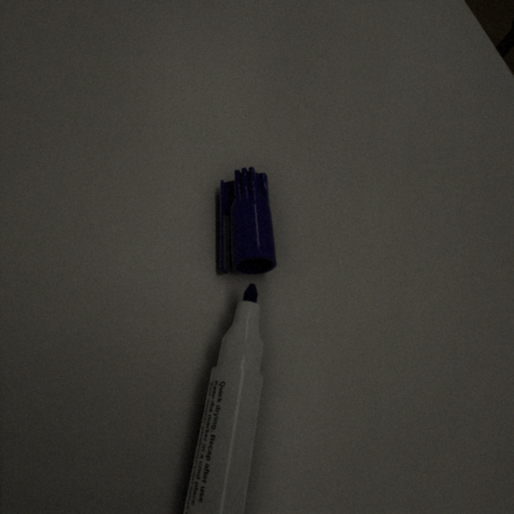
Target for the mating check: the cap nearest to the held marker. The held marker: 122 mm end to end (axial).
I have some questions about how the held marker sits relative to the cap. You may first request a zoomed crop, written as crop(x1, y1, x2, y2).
crop(130, 240, 290, 400)
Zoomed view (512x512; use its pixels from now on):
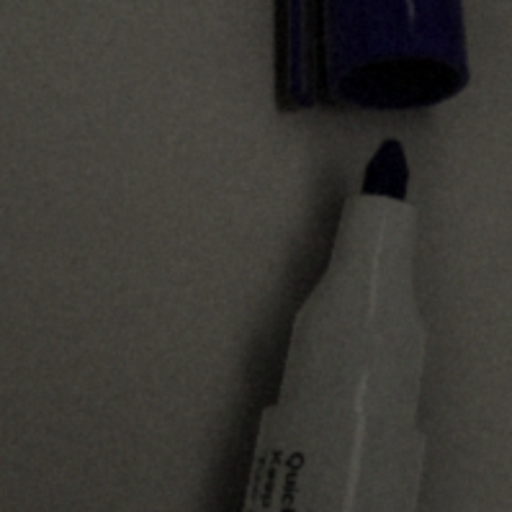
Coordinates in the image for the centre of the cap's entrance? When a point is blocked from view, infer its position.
(399, 84)
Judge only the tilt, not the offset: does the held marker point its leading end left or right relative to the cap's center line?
right
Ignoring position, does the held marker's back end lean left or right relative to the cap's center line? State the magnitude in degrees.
left, 12 deg
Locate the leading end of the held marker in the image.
(392, 138)
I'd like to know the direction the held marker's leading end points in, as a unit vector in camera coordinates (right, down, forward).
[0.15, -0.88, 0.45]
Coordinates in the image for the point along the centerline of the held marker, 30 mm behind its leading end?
(341, 441)
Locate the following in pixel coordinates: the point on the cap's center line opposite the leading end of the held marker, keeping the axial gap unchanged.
(404, 157)
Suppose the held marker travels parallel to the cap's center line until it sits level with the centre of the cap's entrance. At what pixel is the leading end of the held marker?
(387, 62)
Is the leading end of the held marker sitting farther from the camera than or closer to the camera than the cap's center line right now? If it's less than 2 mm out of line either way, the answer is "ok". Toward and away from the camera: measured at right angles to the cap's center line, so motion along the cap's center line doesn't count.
closer
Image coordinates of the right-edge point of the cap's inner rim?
(459, 79)
